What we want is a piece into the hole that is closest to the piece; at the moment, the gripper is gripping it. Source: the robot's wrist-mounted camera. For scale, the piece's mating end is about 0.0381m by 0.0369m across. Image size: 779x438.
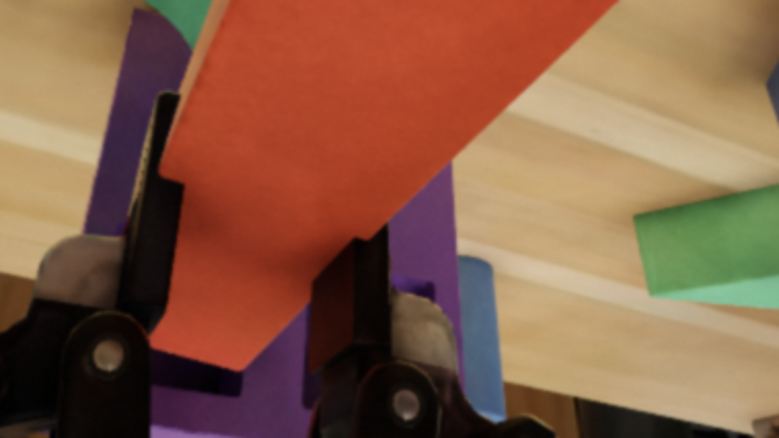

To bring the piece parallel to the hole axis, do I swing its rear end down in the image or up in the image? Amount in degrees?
Down, 1°
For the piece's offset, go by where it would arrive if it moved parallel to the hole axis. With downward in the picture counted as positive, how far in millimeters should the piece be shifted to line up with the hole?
+3.1 mm
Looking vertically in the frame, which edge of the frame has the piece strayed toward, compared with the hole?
The top edge
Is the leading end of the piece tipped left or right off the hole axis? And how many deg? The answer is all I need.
Right, 1°
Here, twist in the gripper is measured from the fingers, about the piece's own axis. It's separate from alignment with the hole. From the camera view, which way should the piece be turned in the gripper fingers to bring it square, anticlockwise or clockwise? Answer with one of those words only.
anticlockwise
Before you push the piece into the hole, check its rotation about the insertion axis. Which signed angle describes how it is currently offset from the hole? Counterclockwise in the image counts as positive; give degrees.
-6°
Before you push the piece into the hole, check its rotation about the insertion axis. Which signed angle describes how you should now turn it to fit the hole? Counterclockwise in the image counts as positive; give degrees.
+6°
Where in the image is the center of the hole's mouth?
(178, 306)
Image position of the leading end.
(189, 281)
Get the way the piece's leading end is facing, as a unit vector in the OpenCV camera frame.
[-0.29, 0.55, 0.79]
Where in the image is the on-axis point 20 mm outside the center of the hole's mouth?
(194, 283)
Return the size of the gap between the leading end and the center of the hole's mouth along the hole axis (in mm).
11.8 mm
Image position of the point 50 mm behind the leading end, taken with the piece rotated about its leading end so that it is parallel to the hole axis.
(241, 205)
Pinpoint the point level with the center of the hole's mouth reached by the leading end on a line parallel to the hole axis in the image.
(179, 294)
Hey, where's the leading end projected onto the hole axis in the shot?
(187, 293)
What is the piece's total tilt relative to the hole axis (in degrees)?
1°
